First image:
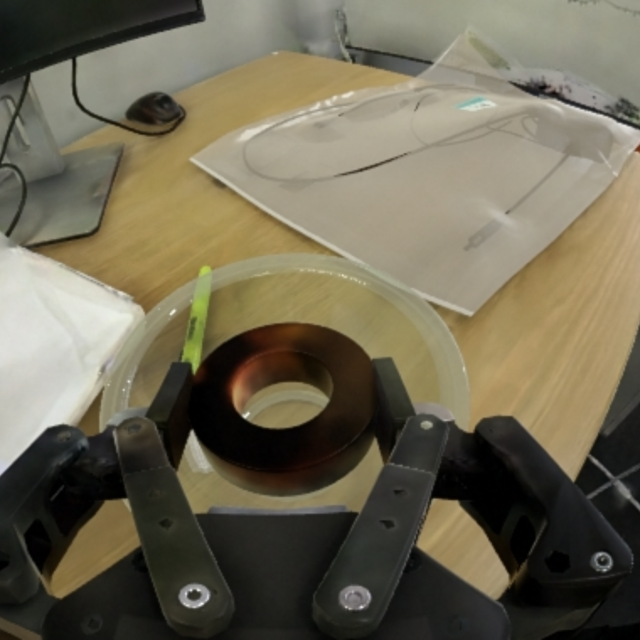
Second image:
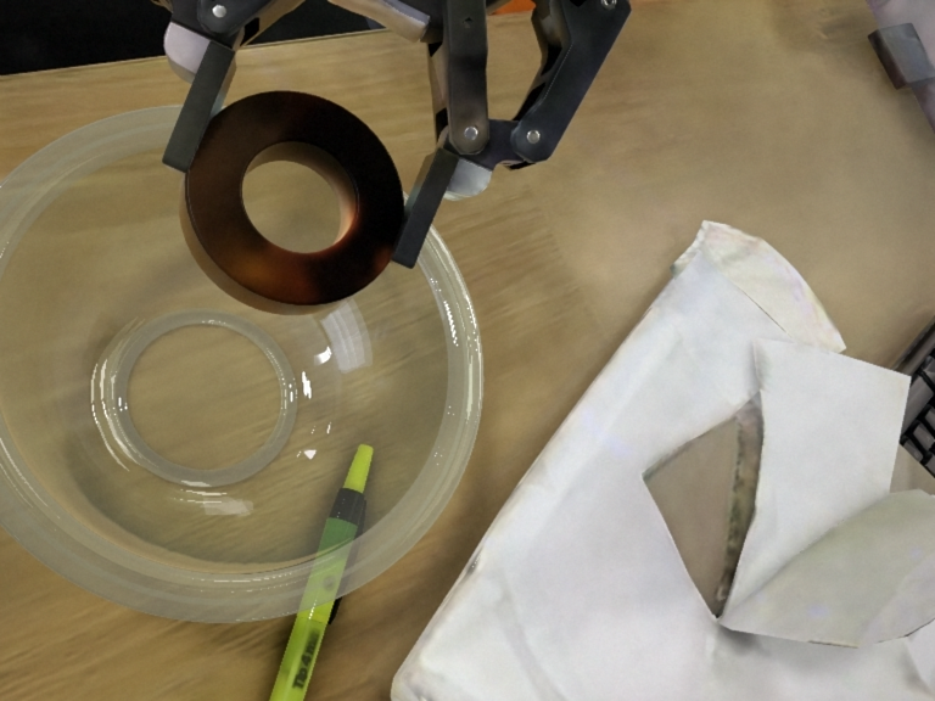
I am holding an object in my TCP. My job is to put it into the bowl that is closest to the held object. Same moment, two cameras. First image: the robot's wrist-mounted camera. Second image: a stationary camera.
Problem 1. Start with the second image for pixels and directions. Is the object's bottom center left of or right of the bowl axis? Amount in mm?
4 mm right
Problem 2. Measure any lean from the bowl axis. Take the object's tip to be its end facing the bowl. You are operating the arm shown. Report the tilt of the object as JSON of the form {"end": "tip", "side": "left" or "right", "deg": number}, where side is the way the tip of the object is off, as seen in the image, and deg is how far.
{"end": "tip", "side": "right", "deg": 2}
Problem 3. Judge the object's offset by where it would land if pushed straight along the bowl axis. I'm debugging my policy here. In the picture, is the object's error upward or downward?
Upward
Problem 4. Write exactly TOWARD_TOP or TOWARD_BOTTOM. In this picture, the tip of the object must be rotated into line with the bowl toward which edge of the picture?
TOWARD_BOTTOM
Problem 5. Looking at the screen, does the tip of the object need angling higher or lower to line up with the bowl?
Lower
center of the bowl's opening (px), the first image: [281, 382]
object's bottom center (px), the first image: [287, 418]
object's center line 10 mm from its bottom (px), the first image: [284, 401]
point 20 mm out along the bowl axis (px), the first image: [276, 359]
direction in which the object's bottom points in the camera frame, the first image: [0.15, 0.85, 0.50]
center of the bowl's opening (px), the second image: [246, 338]
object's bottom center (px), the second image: [287, 213]
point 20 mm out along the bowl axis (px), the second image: [260, 320]
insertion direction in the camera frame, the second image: [-0.46, 0.28, 0.84]
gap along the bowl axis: 29 mm
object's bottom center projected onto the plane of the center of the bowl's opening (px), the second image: [264, 249]
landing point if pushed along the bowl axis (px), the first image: [293, 447]
